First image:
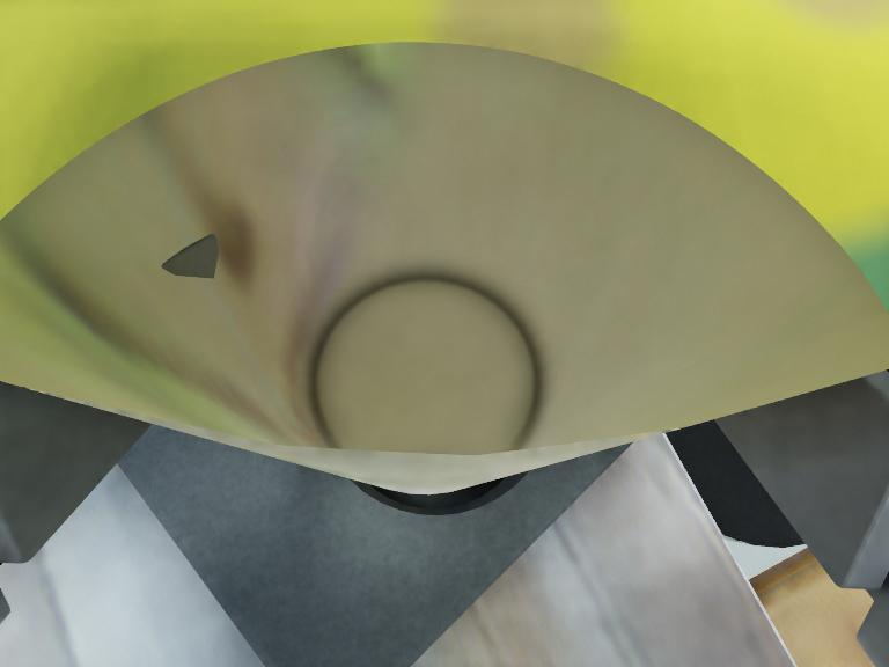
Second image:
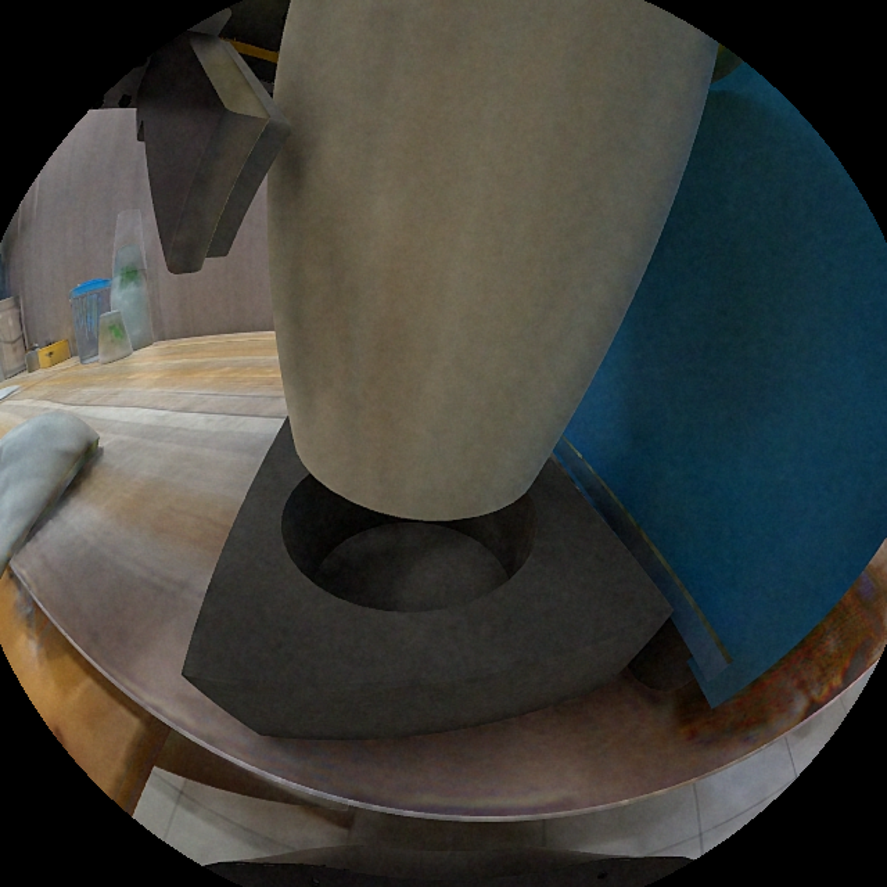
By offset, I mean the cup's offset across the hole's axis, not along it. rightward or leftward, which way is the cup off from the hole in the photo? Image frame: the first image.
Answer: leftward

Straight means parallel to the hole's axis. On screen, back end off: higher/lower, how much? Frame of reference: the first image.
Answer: Higher, 9°

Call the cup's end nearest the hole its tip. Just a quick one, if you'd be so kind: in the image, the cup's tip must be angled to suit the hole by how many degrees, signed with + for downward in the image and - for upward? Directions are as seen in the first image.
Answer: -9°

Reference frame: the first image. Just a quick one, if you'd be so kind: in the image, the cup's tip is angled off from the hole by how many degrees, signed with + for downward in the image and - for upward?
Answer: +9°
